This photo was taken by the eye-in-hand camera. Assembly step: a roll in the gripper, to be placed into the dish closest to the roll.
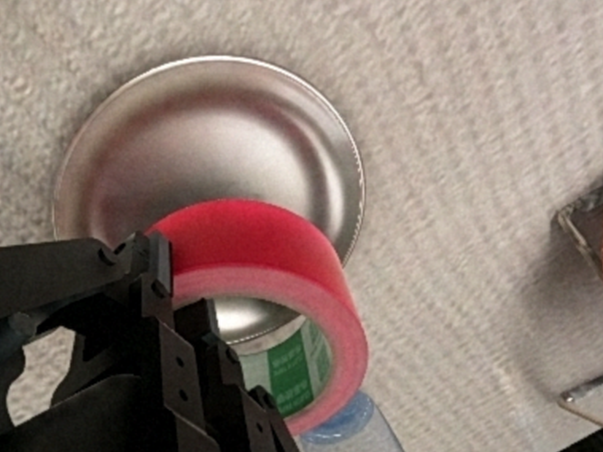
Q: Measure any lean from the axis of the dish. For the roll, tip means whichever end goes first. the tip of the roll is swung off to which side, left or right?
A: right

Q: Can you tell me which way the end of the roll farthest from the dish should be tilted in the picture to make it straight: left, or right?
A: Right

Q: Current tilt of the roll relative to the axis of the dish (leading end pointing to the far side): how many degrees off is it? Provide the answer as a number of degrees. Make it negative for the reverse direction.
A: -2

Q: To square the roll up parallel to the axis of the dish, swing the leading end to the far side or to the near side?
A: far side

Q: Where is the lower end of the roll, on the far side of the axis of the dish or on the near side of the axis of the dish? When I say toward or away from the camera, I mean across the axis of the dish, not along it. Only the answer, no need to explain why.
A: far side

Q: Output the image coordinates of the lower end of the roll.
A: [232, 299]

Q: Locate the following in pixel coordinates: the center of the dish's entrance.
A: [216, 229]

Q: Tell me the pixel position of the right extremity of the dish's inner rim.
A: [359, 177]

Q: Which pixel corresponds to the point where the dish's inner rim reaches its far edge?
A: [253, 336]

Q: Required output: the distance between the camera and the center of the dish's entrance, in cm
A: 20.4 cm

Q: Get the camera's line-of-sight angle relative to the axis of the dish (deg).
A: 28°

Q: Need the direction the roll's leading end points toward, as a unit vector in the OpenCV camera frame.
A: [0.01, -0.63, 0.78]

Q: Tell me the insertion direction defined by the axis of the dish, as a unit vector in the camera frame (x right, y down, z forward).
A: [-0.16, -0.55, 0.82]

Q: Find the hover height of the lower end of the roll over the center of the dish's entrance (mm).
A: 13.7 mm

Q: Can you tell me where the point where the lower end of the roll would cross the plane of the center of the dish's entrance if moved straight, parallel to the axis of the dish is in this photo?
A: [226, 283]
